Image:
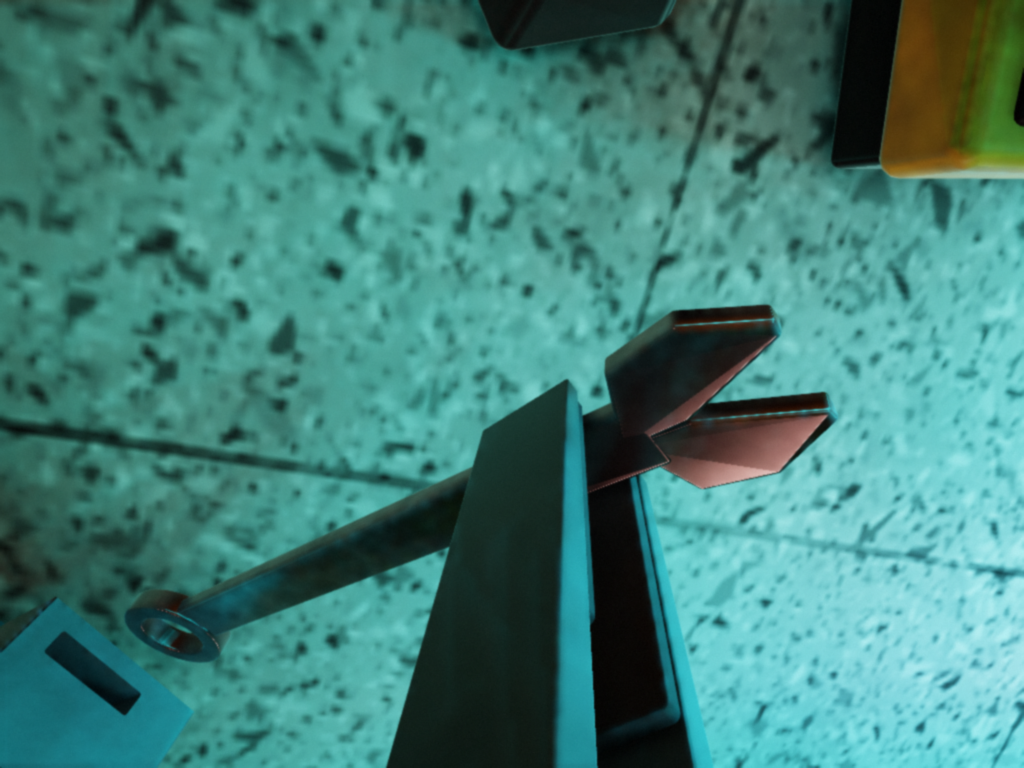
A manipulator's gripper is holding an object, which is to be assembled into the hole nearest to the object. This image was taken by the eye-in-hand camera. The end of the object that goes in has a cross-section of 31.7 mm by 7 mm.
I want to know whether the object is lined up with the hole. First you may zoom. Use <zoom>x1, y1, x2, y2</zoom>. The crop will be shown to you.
<zoom>0, 278, 490, 768</zoom>
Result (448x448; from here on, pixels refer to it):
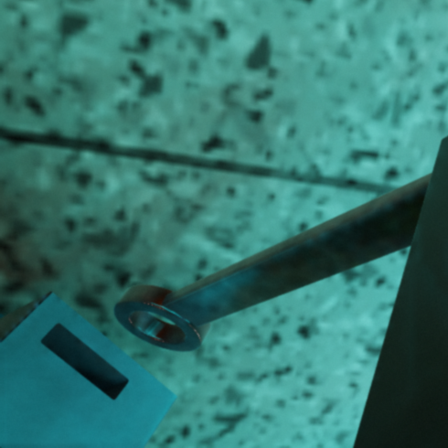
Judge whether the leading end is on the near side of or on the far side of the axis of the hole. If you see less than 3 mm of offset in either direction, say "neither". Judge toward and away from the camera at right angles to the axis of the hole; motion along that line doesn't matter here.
far side
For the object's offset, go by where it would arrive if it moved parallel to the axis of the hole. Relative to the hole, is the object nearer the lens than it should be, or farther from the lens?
Farther
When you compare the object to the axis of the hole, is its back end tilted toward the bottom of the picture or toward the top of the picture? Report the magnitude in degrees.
0°
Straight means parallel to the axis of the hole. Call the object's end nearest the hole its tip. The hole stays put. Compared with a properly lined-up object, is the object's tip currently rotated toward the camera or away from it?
The tip is rotated 5° away from the camera.
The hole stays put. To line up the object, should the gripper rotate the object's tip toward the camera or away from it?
Rotate the tip 5° toward the camera.
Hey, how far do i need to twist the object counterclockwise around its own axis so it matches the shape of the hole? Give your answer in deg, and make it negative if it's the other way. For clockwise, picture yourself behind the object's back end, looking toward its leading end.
-7
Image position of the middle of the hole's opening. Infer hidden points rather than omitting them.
[86, 361]
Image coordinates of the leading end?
[141, 328]
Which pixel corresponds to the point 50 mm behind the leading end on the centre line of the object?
[215, 296]
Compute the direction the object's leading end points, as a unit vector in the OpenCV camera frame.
[-0.76, 0.40, 0.51]
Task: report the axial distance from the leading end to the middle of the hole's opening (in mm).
7 mm
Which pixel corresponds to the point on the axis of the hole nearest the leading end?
[96, 357]
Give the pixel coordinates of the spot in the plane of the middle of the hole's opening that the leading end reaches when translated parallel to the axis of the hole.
[131, 332]
